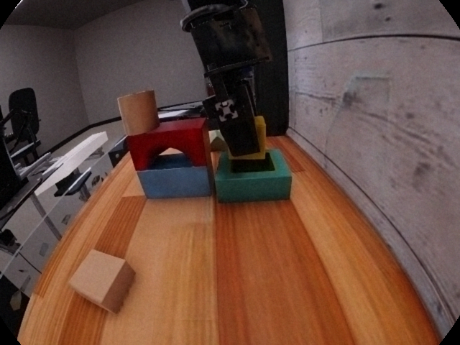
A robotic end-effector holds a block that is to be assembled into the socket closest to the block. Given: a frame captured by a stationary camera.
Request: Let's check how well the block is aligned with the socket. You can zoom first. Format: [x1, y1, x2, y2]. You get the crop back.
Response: [200, 120, 300, 220]
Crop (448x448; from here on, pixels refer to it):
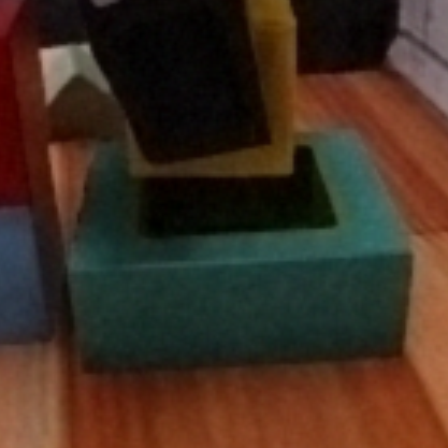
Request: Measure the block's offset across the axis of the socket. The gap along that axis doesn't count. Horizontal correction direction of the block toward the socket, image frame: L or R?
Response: R
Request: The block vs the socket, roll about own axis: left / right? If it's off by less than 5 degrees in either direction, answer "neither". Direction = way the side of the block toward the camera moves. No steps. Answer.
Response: neither
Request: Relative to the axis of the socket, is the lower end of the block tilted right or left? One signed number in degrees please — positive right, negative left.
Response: -2
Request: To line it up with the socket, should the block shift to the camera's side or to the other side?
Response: the camera's side
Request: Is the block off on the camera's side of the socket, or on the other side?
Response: the other side
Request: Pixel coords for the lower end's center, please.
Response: (211, 145)
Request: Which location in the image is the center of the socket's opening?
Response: (232, 187)
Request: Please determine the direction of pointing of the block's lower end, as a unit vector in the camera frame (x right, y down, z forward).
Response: [0.06, 0.86, 0.51]
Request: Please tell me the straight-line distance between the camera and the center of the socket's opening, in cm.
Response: 15.3 cm
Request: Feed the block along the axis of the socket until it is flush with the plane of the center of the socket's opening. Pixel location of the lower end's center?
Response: (212, 159)
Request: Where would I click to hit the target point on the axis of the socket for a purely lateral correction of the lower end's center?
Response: (231, 172)
